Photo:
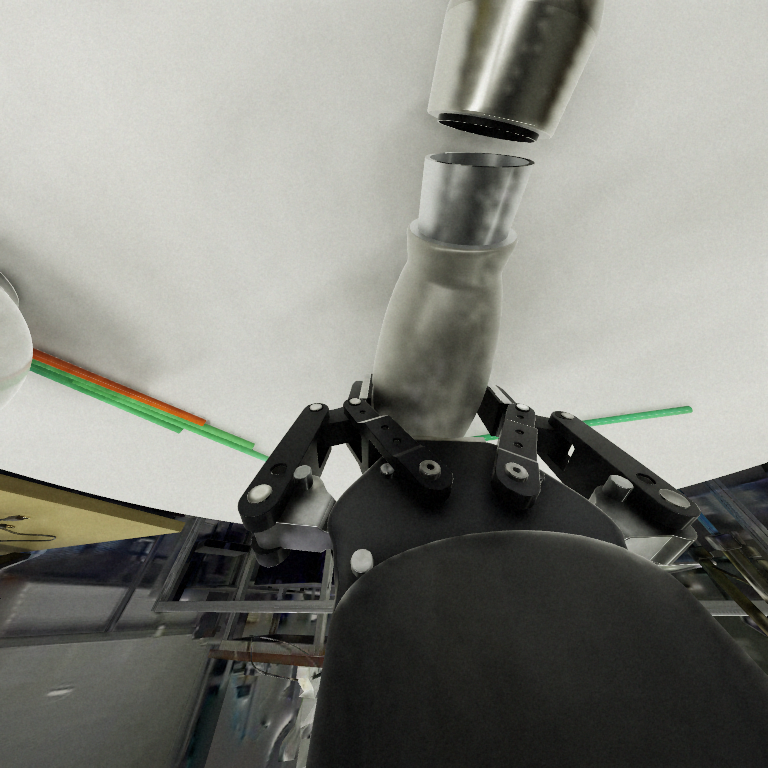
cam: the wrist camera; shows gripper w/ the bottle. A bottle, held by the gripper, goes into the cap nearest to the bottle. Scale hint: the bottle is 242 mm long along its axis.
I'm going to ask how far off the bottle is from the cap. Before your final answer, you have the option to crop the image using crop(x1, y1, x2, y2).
crop(290, 0, 680, 390)
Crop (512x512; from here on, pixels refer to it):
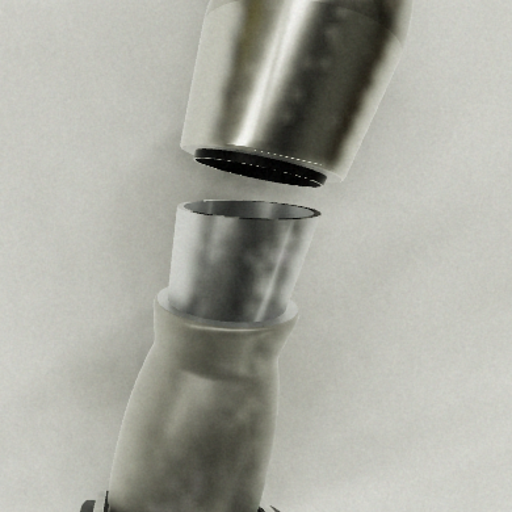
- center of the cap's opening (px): (256, 173)
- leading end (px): (246, 208)
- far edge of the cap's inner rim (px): (255, 178)
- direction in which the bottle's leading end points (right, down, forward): [0.01, -0.65, -0.76]
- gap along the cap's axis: 7.0 mm
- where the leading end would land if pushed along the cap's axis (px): (261, 163)
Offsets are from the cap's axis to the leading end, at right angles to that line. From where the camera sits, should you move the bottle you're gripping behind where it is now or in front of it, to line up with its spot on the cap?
Behind
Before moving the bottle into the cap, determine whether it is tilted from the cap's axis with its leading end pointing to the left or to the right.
left
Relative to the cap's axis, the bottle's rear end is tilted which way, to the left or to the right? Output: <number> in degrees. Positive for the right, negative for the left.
+7
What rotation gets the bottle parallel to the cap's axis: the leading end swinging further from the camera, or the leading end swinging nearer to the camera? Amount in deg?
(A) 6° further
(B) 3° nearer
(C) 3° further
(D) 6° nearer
A
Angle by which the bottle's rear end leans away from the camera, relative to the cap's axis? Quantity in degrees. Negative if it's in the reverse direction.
+6
